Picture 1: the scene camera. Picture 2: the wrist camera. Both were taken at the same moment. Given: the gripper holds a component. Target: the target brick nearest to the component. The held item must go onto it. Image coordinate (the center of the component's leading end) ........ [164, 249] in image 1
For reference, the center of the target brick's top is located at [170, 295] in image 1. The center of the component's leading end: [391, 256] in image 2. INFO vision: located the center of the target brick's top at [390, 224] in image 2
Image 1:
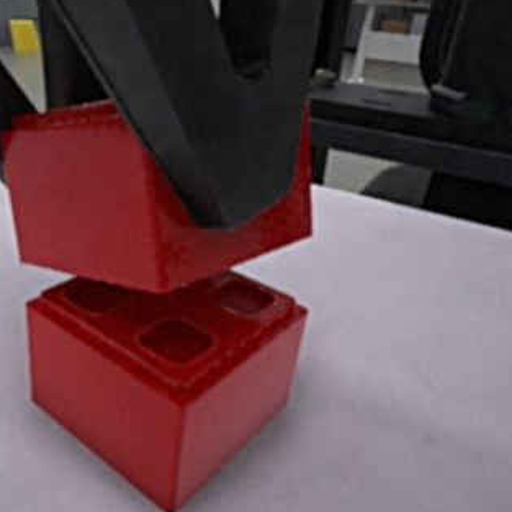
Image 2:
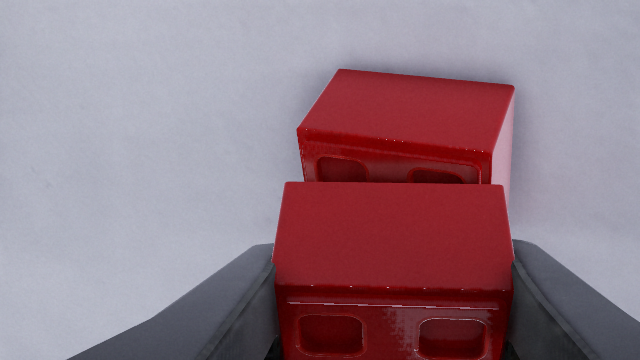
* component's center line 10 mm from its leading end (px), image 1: [157, 181]
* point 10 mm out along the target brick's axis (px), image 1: [175, 235]
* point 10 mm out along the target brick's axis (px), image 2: [371, 266]
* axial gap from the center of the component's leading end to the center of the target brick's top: 6.7 mm
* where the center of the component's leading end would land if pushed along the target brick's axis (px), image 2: [403, 228]
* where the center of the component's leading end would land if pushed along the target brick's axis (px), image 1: [161, 288]

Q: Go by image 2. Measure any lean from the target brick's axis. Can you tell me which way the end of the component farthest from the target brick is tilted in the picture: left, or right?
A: Right

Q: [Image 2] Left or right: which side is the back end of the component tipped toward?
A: Right

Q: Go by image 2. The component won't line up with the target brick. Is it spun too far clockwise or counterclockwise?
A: It's spun 4° too far clockwise.

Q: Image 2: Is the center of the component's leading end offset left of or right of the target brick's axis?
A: right

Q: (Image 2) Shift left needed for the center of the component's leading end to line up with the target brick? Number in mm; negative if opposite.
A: 2.1

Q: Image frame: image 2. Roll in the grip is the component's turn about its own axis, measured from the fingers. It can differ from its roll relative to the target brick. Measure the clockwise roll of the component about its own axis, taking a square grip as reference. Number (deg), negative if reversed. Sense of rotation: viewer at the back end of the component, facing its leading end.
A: 0

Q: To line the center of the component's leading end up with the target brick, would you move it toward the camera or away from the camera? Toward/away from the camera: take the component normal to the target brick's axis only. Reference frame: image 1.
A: toward

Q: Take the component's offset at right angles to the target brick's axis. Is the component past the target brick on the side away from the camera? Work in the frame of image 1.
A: Yes
